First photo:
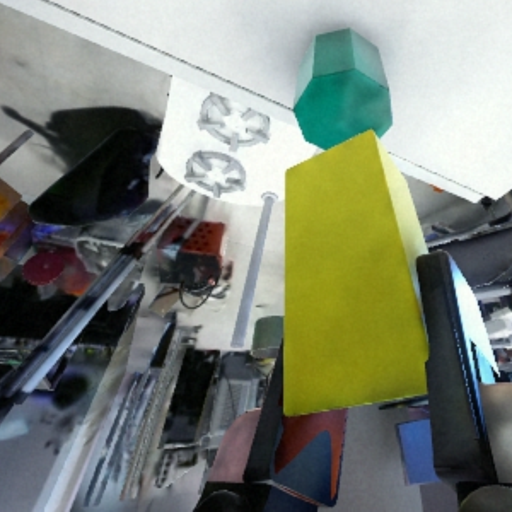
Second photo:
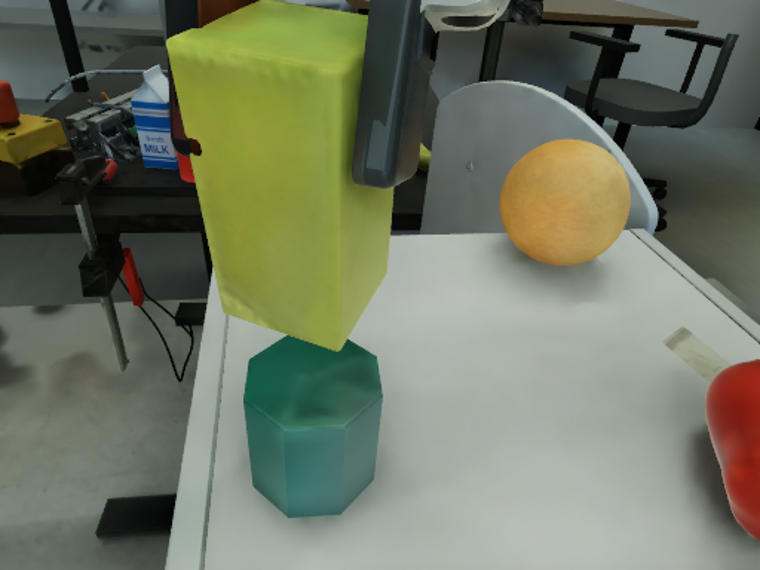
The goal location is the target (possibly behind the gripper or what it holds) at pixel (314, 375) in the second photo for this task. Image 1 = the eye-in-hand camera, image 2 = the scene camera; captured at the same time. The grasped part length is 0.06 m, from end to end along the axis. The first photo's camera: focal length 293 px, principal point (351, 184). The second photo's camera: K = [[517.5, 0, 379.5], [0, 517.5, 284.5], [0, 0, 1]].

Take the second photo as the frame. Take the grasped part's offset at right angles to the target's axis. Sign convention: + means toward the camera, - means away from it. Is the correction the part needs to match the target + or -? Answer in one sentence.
The correction is -.

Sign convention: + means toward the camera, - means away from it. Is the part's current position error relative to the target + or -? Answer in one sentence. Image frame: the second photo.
The error is +.

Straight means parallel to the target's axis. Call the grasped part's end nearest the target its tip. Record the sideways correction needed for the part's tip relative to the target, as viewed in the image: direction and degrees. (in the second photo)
Left, 2°

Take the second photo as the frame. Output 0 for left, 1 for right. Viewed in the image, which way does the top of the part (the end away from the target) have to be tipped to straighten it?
1

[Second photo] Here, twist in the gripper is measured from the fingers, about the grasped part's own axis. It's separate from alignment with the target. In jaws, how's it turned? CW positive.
+5°

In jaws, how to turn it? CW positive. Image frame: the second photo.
-5°

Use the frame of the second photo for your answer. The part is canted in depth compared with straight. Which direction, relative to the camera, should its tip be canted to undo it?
Toward the camera

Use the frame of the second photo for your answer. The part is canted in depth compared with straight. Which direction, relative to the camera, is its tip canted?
Away from the camera

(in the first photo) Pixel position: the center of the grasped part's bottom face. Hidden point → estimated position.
(349, 175)

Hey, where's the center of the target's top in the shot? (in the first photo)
(344, 118)

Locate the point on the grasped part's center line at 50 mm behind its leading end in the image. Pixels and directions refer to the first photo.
(377, 347)

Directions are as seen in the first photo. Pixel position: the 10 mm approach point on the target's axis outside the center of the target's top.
(345, 134)

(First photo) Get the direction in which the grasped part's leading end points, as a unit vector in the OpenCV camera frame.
[-0.13, -0.79, 0.60]

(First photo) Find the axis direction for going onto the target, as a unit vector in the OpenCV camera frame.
[-0.05, -0.73, 0.68]

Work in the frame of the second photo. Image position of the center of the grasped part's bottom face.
(309, 292)

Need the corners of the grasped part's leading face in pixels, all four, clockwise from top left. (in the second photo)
(285, 243), (388, 273), (339, 354), (221, 314)

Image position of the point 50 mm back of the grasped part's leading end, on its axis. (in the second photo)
(298, 87)

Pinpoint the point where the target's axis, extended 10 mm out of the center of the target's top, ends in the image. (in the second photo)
(314, 348)

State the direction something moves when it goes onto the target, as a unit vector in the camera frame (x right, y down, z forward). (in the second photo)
[-0.07, 0.82, 0.57]

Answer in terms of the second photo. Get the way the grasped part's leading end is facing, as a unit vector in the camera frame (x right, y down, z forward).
[-0.05, 0.74, 0.67]

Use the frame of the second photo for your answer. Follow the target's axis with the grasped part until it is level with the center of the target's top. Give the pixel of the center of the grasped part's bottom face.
(309, 379)

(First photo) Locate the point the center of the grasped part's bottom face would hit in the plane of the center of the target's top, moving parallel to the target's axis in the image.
(345, 122)

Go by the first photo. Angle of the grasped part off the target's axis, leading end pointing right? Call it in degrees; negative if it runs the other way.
-4

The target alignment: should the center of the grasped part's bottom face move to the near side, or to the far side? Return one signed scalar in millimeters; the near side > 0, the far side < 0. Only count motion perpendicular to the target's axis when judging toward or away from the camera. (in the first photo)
1.8
